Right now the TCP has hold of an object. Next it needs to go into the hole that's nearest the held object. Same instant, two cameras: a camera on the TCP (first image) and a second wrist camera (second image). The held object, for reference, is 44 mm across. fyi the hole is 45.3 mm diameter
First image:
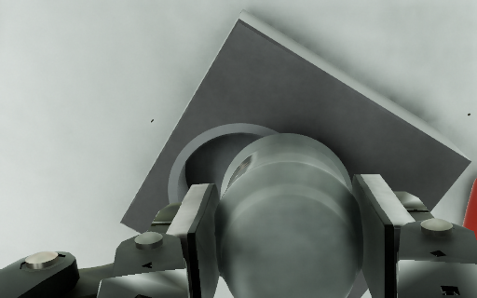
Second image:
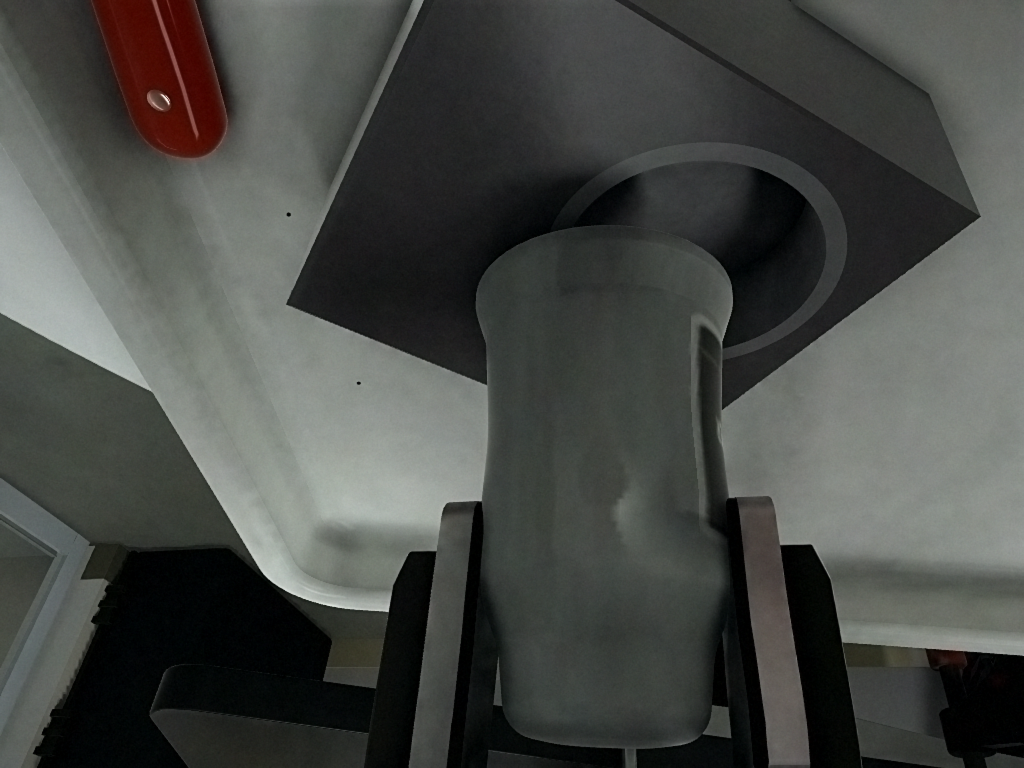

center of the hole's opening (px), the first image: [241, 194]
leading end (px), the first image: [286, 197]
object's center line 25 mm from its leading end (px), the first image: [286, 215]
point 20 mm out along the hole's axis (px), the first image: [239, 220]
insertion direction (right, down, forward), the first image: [0.04, -0.33, 0.94]
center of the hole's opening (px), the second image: [690, 268]
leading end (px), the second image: [601, 298]
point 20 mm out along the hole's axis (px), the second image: [695, 354]
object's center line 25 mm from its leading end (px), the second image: [603, 430]
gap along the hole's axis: 6.3 mm
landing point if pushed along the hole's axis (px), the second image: [602, 273]
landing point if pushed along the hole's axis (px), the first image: [285, 190]

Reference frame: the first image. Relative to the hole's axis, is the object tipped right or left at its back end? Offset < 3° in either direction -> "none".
none

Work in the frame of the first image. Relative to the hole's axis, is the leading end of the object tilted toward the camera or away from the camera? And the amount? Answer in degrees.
13° away

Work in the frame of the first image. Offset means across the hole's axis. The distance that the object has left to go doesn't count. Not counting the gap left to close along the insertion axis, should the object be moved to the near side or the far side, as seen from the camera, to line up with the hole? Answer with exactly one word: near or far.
far

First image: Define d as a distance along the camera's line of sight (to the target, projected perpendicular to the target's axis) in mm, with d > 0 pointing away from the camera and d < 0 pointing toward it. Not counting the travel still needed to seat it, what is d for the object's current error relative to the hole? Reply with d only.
-1.5

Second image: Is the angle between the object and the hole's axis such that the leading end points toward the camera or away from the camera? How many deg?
13° toward

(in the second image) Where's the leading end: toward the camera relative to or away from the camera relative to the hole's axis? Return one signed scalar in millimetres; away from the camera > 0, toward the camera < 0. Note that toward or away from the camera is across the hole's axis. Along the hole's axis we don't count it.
0.3
